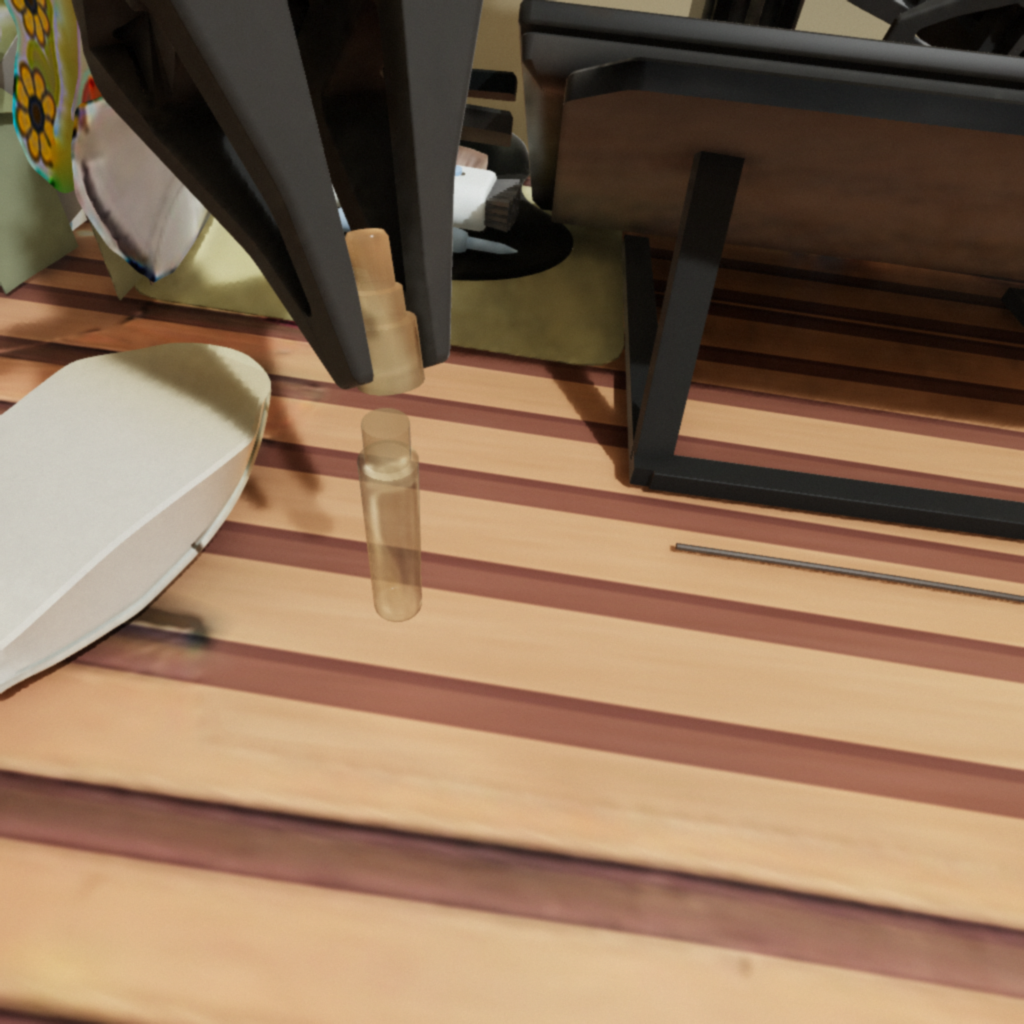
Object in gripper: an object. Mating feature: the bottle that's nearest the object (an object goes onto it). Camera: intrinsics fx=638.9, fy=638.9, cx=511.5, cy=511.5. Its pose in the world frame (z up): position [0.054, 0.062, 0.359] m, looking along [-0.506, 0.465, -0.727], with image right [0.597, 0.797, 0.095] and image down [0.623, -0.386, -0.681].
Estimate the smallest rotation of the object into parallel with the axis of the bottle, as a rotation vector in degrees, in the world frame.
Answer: [1, 16, 0]
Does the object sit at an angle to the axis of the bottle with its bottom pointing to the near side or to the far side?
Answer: near side
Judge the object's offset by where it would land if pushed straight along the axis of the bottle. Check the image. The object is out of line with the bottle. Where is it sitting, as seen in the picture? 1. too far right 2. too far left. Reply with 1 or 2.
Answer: 1
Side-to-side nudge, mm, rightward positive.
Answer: -2 mm
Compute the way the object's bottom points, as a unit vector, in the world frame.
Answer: [0.27, -0.02, -0.96]
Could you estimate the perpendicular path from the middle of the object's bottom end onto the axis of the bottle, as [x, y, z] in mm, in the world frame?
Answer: [-0.1, -1.8, 0.0]
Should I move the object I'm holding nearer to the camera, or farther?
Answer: I should move it nearer.
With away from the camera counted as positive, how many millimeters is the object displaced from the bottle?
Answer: 1 mm
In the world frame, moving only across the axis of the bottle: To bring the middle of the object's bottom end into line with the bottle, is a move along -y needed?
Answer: yes
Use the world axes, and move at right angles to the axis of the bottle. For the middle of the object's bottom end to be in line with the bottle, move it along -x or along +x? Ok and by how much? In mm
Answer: 0 mm
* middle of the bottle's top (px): (385, 422)
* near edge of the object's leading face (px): (391, 395)
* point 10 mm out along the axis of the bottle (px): (383, 384)
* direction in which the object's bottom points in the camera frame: [0.05, 0.83, 0.55]
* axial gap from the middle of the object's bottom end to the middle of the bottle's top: 10 mm
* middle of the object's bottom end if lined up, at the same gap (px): (383, 384)
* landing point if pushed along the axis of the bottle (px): (393, 420)
